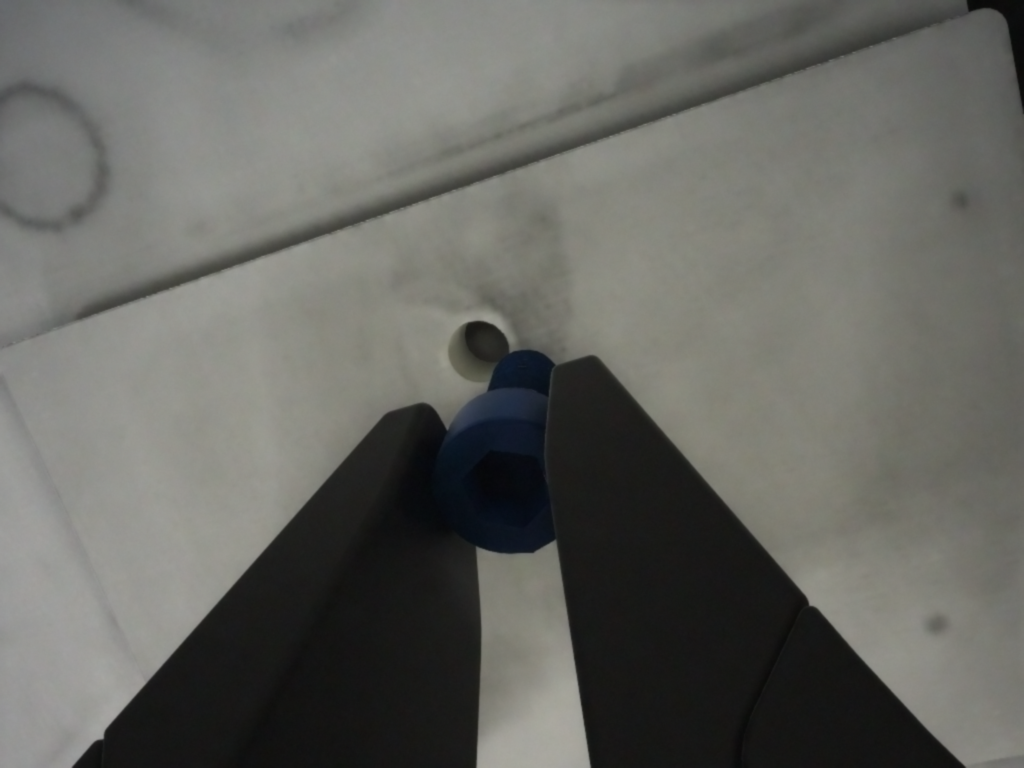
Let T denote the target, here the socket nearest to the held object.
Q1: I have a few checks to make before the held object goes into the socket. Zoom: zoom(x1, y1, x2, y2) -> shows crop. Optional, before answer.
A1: zoom(400, 230, 690, 520)
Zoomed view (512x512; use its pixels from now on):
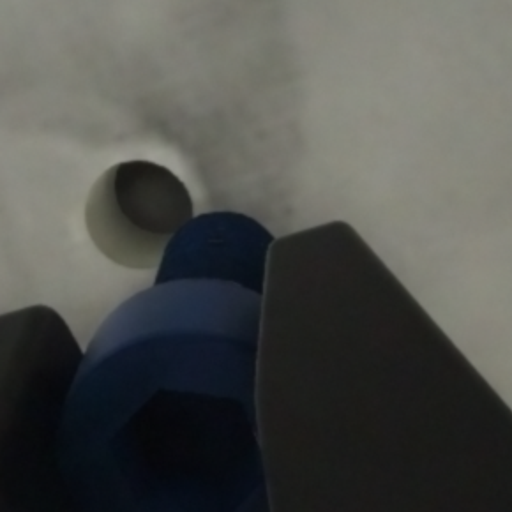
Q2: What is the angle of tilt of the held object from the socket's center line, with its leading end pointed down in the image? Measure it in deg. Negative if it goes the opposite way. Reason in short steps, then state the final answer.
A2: Leading end at (223, 267)
20 mm back along its center line: (201, 389)
If it were straight, that would be at (186, 355)
The difference has a component of 34.2 px down in the image
At about 18.32 px/mm, that's 34.2 / 18.32 = 1.9 mm
Its rear end leans asin(1.9 / 20) = 5° that way, so its leading end points up in the image
=> -5
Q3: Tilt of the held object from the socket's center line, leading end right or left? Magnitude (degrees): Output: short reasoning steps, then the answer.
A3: Leading end at (223, 267)
20 mm back along its center line: (201, 389)
If it were straight, that would be at (186, 355)
The difference has a component of 14.5 px right
At about 19.07 px/mm, that's 14.5 / 19.07 = 0.8 mm
Its rear end leans asin(0.8 / 20) = 2° that way, so its leading end points left
=> left, 2 degrees
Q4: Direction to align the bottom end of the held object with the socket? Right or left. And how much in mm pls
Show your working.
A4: Leading end at (223, 267), socket at (139, 215)
Gap along the axis ≈ 19.8 mm
Pushed straight in, it lands at (246, 211)
Its miss has a component of 107.4 px right
Scale that way ≈ 12.15 px/mm
Offset = 107.4 / 12.15 = 8.8 mm
=> left, 8.8 mm
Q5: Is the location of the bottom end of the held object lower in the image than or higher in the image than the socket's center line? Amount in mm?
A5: higher, 0.5 mm
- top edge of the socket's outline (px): (138, 160)
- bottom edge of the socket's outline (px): (139, 268)
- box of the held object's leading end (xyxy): [163, 209, 283, 323]
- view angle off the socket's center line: 14 degrees
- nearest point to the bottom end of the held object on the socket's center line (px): (92, 270)
